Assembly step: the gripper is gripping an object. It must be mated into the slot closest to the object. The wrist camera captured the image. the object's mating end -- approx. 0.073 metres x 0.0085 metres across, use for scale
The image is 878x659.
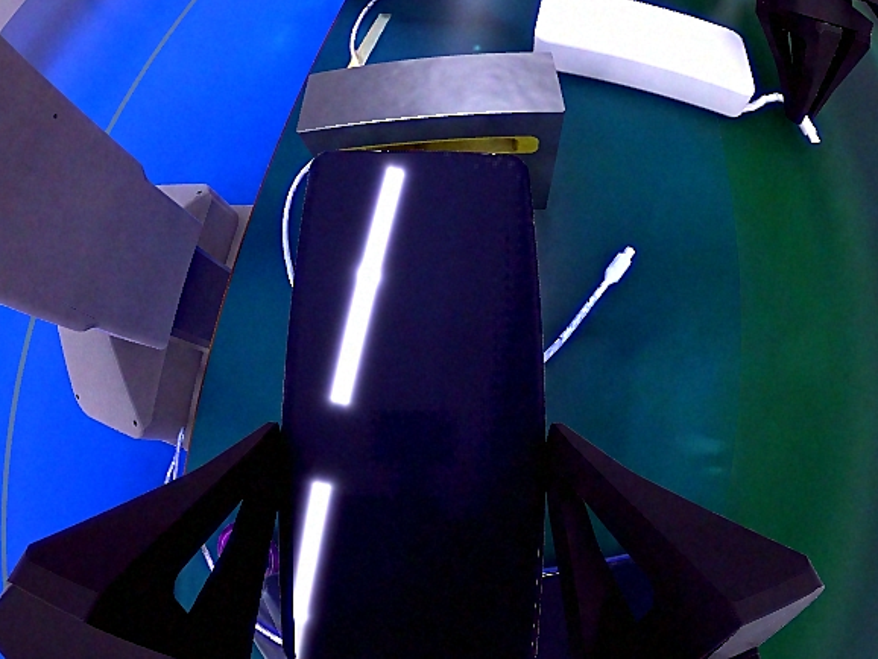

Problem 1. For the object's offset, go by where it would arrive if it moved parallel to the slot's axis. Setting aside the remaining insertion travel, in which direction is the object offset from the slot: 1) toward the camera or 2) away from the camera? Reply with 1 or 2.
1

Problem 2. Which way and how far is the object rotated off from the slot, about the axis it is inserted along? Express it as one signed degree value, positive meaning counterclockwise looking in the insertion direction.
-10°

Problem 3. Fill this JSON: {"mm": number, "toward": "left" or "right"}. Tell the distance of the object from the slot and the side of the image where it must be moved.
{"mm": 4.1, "toward": "right"}
